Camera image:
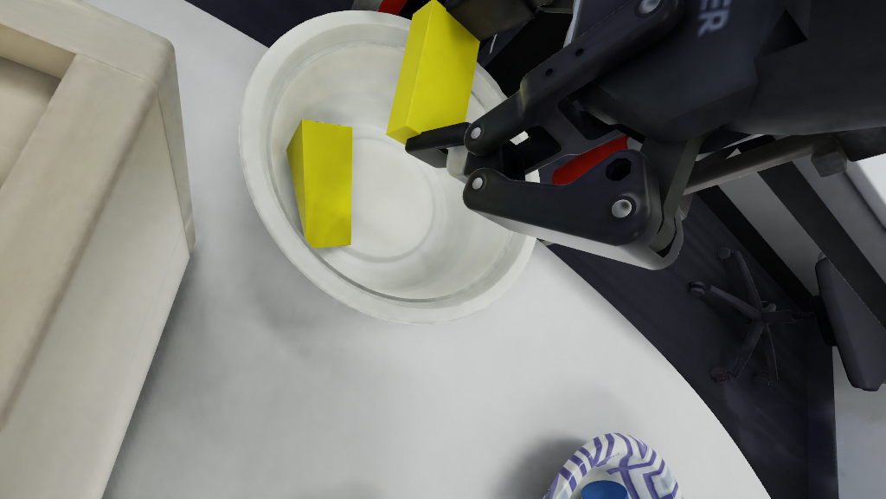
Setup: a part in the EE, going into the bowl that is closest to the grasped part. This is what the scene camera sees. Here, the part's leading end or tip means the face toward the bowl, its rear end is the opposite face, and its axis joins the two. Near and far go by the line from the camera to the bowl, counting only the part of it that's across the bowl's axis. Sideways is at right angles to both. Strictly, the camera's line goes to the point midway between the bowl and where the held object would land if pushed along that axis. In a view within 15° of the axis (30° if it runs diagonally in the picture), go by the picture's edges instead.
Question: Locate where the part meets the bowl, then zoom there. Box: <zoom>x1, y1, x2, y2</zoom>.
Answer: <zoom>130, 0, 590, 460</zoom>
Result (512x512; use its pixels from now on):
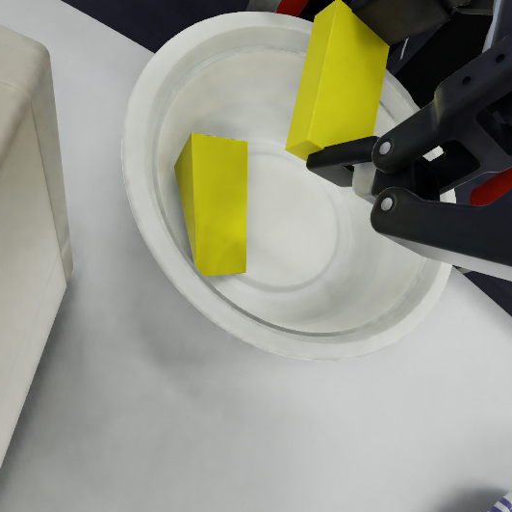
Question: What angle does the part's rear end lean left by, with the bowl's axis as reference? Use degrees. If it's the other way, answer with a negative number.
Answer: -15
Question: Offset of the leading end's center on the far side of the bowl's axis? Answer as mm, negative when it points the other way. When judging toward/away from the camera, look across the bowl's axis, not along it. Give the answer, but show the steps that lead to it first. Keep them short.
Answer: Leading end at (328, 100), bowl at (324, 177)
Gap along the axis ≈ 13.3 mm
Pushed straight in, it lands at (314, 117)
Its miss has a component of 33.5 px away from the camera
Scale that way ≈ 1.81 px/mm
Offset = 33.5 / 1.81 = 18.5 mm
Answer: 18.5
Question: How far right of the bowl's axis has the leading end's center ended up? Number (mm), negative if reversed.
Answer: -20.9
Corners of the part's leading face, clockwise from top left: (314, 15), (365, 58), (341, 181), (284, 150)
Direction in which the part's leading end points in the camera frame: [-0.67, 0.02, 0.74]
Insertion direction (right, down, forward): [-0.51, 0.21, 0.84]
